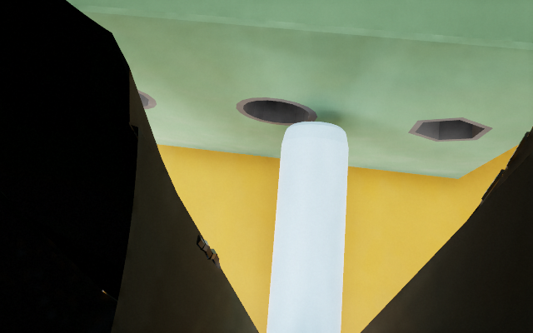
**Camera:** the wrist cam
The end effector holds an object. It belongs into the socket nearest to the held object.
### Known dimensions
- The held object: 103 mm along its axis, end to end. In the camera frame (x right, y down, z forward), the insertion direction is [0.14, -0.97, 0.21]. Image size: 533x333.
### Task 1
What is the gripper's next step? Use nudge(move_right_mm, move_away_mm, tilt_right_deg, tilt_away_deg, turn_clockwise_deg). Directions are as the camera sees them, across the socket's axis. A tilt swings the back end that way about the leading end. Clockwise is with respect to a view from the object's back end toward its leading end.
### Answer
nudge(-8.6, 3.2, -3, 0, 0)
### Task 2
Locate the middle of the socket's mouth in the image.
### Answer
(276, 112)
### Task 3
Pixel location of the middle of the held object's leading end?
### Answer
(315, 129)
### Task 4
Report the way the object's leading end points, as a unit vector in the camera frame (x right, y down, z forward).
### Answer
[0.08, -0.97, 0.21]
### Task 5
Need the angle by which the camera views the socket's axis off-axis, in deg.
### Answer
71°
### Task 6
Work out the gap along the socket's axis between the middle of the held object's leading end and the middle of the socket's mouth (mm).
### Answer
3.7 mm
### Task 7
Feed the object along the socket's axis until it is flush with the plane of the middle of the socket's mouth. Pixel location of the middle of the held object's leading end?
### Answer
(317, 112)
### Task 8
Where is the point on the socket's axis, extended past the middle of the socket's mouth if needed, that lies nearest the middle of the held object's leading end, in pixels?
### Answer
(274, 128)
